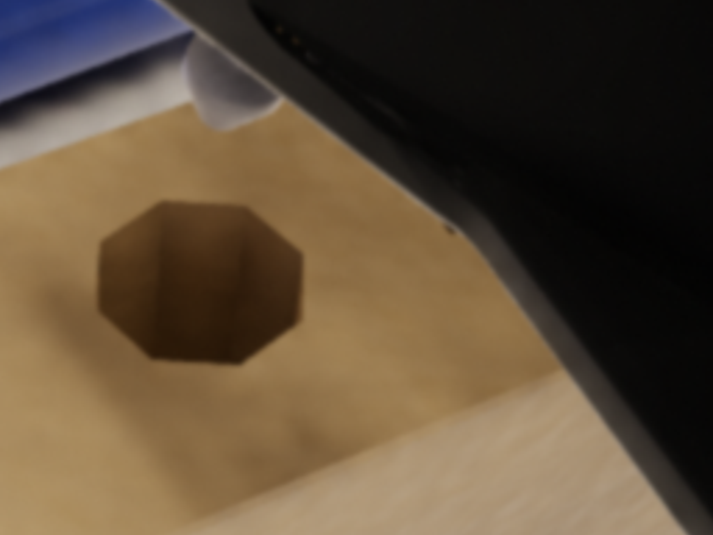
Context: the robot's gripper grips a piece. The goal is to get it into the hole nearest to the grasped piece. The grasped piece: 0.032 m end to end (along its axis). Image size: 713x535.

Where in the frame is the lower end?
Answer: (217, 116)

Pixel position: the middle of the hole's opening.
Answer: (200, 280)

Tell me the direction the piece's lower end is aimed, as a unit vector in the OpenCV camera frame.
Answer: [-0.24, 0.63, 0.74]

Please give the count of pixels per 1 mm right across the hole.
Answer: 15.8

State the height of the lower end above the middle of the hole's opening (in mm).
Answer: 19.1

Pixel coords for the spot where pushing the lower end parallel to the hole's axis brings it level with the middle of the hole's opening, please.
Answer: (201, 326)

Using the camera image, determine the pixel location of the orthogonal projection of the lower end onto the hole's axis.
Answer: (215, 70)

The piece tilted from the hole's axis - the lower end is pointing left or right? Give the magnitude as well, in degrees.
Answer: 12° left

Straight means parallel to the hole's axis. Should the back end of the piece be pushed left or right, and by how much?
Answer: Left, 12°

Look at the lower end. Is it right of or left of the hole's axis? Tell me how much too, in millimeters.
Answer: 0.3 mm right

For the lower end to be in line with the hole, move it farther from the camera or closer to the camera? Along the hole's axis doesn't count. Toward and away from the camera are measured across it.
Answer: Farther
